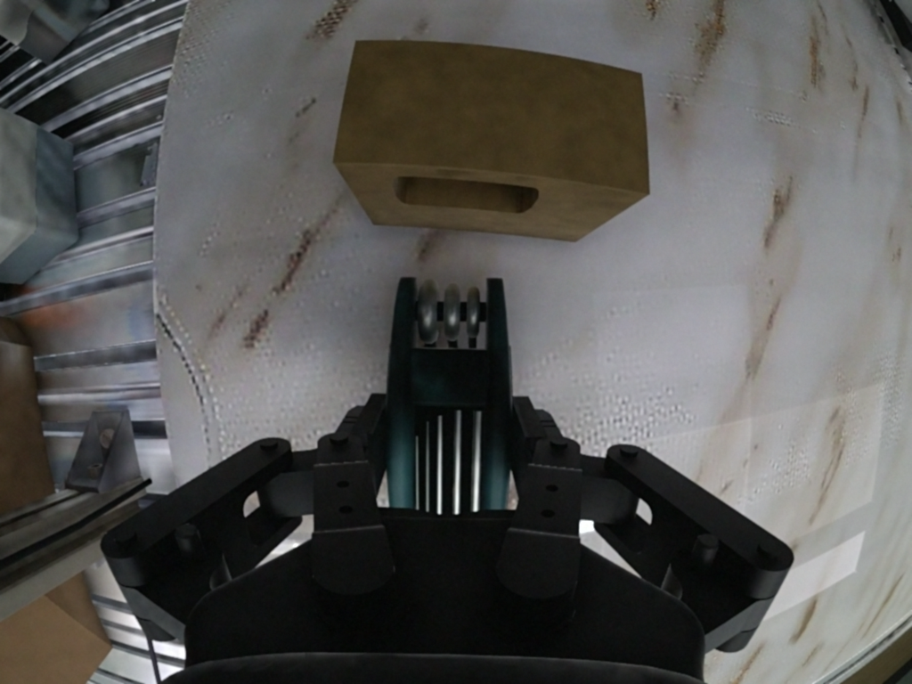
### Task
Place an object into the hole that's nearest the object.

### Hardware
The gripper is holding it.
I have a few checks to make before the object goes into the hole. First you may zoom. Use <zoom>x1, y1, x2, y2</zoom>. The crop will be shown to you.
<zoom>160, 120, 700, 660</zoom>
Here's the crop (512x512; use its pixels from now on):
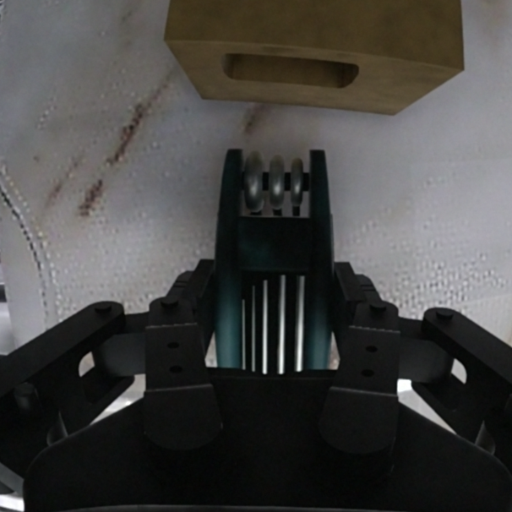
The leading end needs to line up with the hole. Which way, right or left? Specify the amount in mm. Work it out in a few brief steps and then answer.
Leading end at [276, 149], hole at [289, 71]
Gap along the axis ≈ 25.9 mm
Pushed straight in, it lands at [281, 78]
Its miss has a component of 6.9 px left
Scale that way ≈ 2.86 px/mm
Offset = 6.9 / 2.86 = 2.4 mm
Answer: Right, 2.4 mm
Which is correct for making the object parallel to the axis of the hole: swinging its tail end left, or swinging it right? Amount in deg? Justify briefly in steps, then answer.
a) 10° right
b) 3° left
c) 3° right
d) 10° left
Leading end at [276, 149]
50 mm back along its center line: [273, 289]
If it were straight, that would be at [265, 289]
The difference has a component of 8.0 px right
At about 2.8 px/mm, that's 8.0 / 2.8 = 2.9 mm
Its tail end leans asin(2.9 / 50) = 3° that way, so its leading end points left
Answer: b
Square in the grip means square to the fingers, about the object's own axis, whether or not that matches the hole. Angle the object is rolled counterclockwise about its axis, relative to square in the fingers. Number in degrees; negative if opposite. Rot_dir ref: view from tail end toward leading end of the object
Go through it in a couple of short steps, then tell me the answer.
Across its leading end, its midline runs from [227, 148] to [325, 150]
Square in the fingers, that would run from [227, 148] to [324, 150]
So it's rolled about 2° counterclockwise
Answer: +2
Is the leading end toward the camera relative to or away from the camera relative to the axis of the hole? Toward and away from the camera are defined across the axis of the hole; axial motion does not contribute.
Away
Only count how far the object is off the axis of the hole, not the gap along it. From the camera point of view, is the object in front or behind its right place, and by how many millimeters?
Behind, 9.3 mm
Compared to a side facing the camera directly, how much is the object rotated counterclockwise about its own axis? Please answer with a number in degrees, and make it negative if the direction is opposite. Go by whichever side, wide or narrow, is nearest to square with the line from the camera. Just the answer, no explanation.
+2
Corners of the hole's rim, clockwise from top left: [216, 52], [365, 64], [347, 89], [226, 79]
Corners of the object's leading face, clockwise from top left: [225, 146], [326, 148], [323, 151], [230, 150]
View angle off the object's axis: 83°
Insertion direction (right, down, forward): [0.07, -1.00, -0.02]
